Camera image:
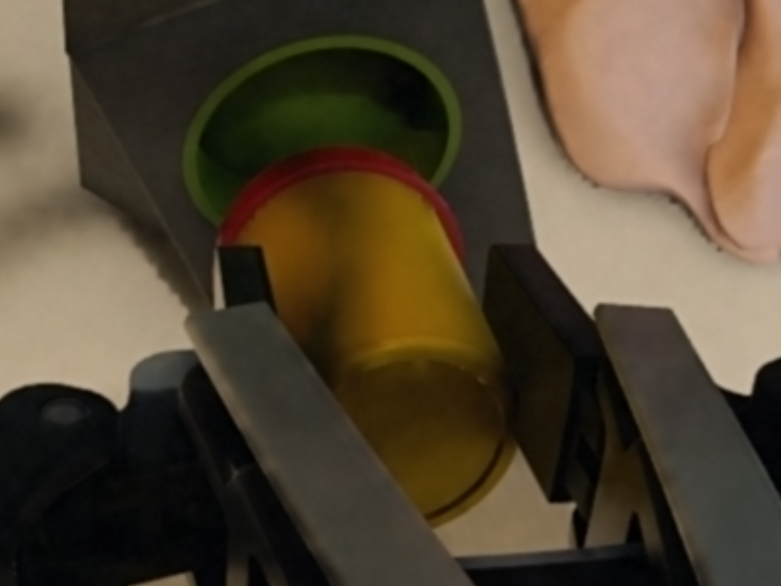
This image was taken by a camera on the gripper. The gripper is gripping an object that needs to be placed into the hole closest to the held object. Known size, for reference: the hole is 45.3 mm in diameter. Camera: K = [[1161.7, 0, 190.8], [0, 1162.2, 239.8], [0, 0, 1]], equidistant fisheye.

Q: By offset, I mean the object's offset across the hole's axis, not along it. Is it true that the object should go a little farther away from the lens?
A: No

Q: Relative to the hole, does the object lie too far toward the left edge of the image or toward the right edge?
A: It lies too far toward the left edge.

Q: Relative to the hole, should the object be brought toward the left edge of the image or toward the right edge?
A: It should be brought toward the right edge.

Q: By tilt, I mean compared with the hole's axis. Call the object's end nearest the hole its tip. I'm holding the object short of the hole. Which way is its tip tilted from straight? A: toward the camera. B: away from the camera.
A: B
